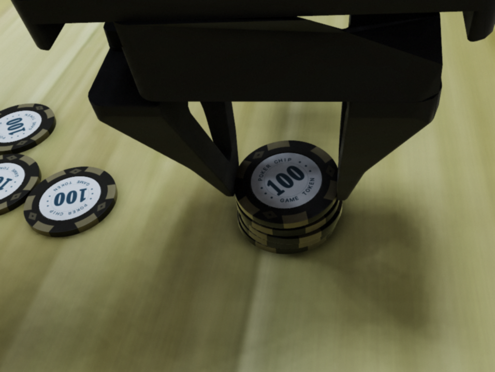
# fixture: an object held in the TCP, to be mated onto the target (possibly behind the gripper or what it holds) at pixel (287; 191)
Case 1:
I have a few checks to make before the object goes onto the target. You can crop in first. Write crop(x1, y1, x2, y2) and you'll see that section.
crop(210, 70, 390, 250)
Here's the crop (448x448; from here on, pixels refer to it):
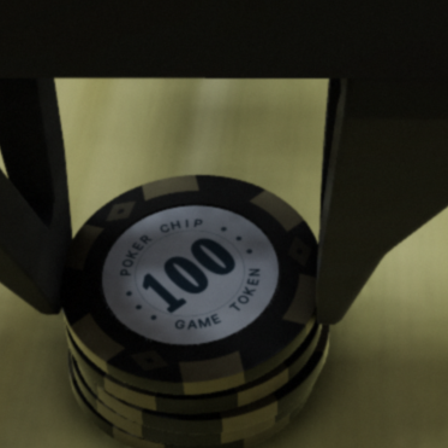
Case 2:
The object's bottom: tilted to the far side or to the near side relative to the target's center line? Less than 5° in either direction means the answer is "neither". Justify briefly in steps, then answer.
If it were straight, the object would be seen about 46° from end-on
It's seen about 38° from end-on
Its rear end leans 46 - 38 = 8° to the near side, so its bottom points to the far side
Final answer: far side
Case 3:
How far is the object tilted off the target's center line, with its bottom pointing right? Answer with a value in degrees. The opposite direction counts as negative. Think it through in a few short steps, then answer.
Bottom at (191, 285)
10 mm back along its center line: (185, 243)
If it were straight, that would be at (188, 236)
The difference has a component of 2.5 px left
At about 6.77 px/mm, that's 2.5 / 6.77 = 0.4 mm
Its rear end leans asin(0.4 / 10) = 2° that way, so its bottom points right
Final answer: 2
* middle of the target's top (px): (191, 301)
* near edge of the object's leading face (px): (198, 395)
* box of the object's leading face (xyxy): [61, 188, 322, 394]
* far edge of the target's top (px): (186, 215)
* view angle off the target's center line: 45°
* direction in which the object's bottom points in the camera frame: [0.13, 0.61, 0.78]
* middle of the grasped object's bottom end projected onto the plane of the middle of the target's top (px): (192, 302)
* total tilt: 8°
